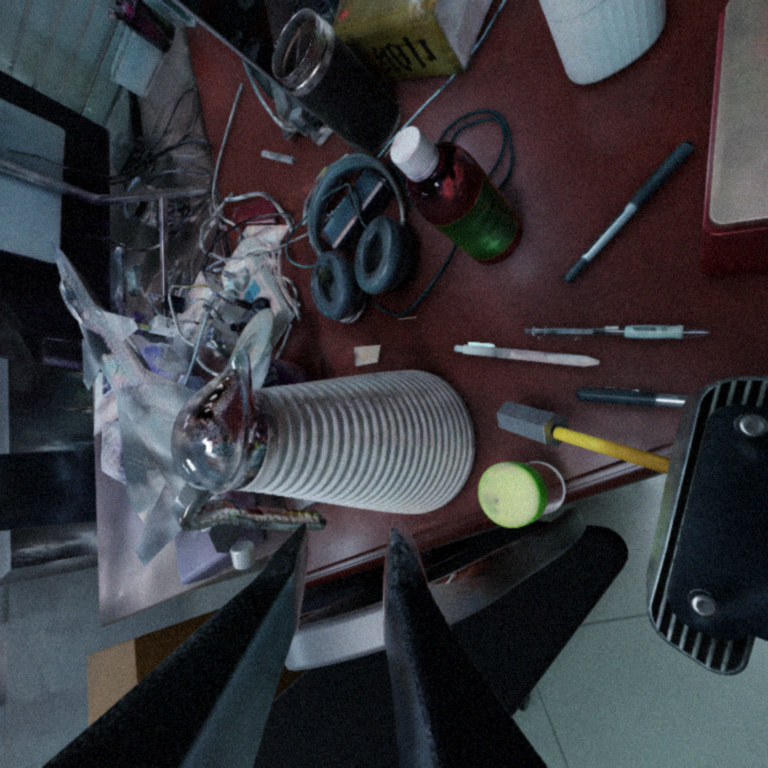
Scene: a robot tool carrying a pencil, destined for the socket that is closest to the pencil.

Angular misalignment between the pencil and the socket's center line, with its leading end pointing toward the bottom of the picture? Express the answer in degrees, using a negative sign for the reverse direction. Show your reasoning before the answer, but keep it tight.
Leading end at [557, 432]
50 mm back along its center line: [623, 452]
If it were straight, that would be at [621, 452]
The difference has a component of 0.7 px toward the top of the picture
At about 1.6 px/mm, that's 0.7 / 1.6 = 0.4 mm
Its rear end leans asin(0.4 / 50) = 0° that way
So: 0
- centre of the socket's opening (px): [556, 430]
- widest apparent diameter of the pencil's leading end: 13 px
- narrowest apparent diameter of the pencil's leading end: 9 px
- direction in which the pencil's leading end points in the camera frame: [-0.42, -0.13, 0.90]
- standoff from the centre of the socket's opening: 2.0 mm
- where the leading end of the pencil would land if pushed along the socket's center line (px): [555, 432]
